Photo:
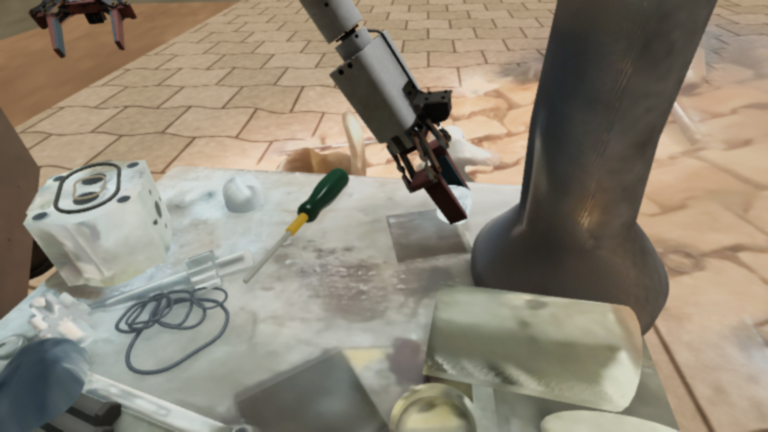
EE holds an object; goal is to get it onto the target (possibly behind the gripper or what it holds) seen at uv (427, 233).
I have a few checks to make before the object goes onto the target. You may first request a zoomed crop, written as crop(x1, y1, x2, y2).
crop(370, 110, 580, 320)
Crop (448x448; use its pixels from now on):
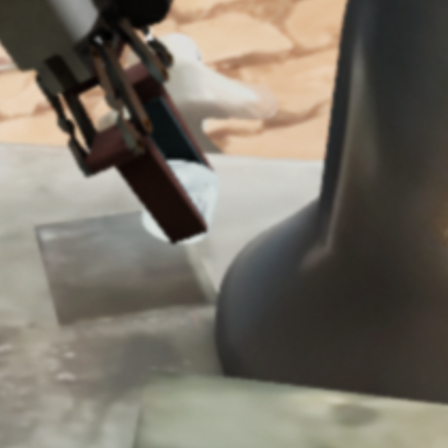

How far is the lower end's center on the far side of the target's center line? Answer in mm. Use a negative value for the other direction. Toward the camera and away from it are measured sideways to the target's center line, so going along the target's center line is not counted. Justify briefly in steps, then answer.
Lower end at (177, 221), target at (122, 262)
Gap along the axis ≈ 9.7 mm
Pushed straight on, it lands at (175, 235)
Its miss has a component of 31.2 px farther from the camera
Scale that way ≈ 1.16 px/mm
Offset = 31.2 / 1.16 = 26.9 mm
Answer: +26.9

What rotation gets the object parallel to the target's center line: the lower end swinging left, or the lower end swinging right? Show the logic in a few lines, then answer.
Lower end at (177, 221)
20 mm back along its center line: (182, 191)
If it were straight, that would be at (179, 191)
The difference has a component of 2.5 px right
At about 1.91 px/mm, that's 2.5 / 1.91 = 1.3 mm
Its rear end leans asin(1.3 / 20) = 4° that way, so its lower end points left
Answer: right
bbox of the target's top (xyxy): [32, 206, 224, 329]
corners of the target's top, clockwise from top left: (32, 223), (175, 206), (224, 307), (60, 329)
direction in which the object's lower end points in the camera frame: [-0.03, 0.79, 0.62]
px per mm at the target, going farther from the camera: 1.2
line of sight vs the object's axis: 53 deg
